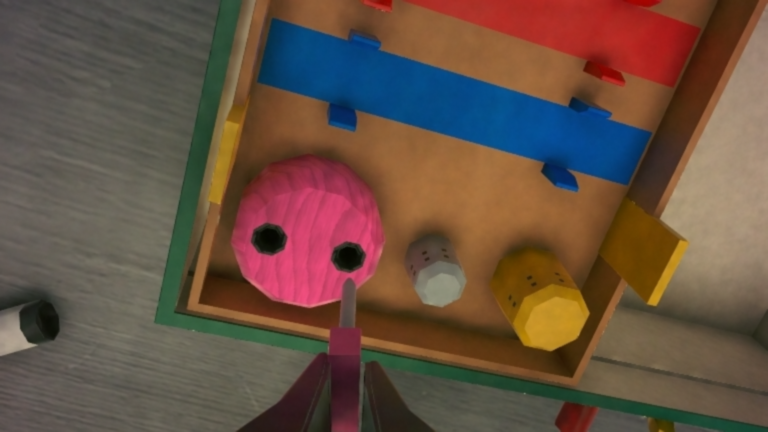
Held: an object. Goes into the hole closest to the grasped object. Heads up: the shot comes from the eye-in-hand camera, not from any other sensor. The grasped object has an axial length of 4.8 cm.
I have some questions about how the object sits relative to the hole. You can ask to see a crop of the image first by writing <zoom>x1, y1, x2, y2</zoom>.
<zoom>280, 220, 430, 370</zoom>
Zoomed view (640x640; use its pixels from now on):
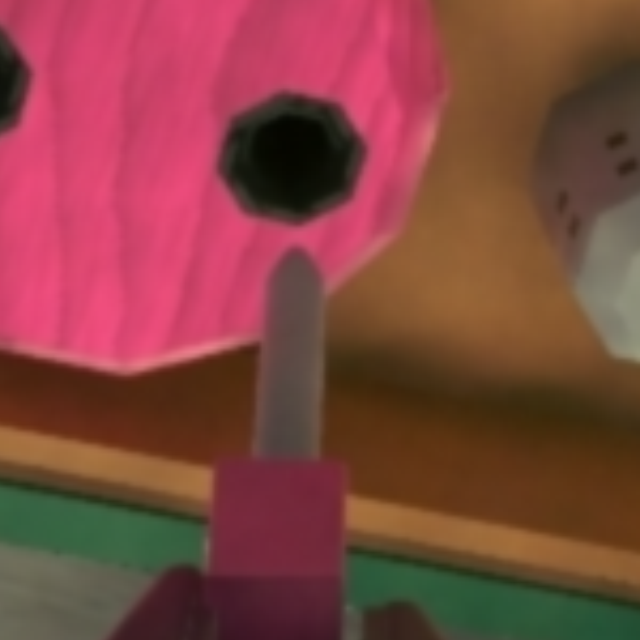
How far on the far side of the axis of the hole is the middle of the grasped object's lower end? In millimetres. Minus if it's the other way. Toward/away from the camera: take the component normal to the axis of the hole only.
2.3
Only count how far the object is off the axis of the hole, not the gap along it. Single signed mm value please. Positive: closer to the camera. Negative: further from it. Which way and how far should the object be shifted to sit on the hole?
2.3
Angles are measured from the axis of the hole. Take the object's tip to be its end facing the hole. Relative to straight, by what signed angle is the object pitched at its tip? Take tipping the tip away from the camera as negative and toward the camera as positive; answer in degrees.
+2°
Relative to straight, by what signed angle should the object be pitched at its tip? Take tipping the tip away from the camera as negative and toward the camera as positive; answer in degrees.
-2°
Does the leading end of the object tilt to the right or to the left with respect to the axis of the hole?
Right
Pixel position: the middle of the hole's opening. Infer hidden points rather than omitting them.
(292, 159)
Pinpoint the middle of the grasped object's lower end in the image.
(296, 254)
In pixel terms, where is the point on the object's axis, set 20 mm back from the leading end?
(287, 428)
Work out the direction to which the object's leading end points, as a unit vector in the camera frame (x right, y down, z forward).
[-0.02, -0.44, 0.90]
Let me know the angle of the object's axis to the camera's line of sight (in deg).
32
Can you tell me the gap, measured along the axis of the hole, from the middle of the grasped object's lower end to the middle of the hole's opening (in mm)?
9.5
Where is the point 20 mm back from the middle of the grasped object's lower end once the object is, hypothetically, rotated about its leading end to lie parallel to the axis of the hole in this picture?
(318, 413)
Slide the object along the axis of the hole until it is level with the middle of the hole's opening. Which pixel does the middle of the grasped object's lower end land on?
(288, 189)
